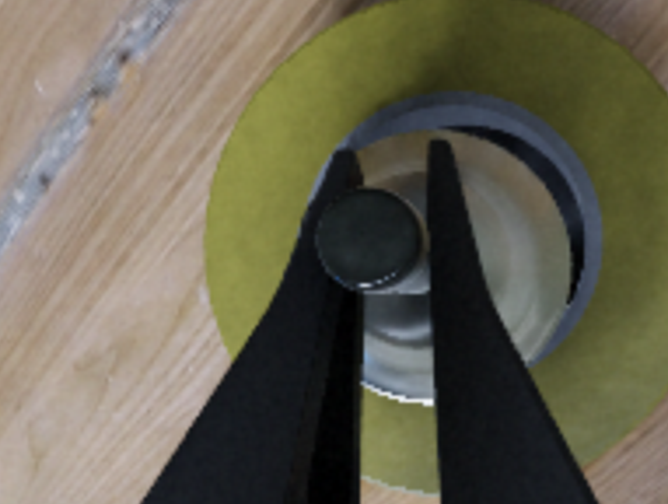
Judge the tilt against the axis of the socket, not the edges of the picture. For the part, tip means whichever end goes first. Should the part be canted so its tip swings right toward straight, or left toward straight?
Right
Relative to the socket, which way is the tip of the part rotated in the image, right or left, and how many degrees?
Left, 5 degrees
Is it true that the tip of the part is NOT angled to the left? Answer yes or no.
no
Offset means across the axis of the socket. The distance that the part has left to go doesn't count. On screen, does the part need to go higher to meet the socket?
Yes
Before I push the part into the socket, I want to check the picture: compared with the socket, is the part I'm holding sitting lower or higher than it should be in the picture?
lower
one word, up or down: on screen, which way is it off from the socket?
down
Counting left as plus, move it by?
-3 mm
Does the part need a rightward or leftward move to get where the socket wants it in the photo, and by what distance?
Rightward, 3 mm
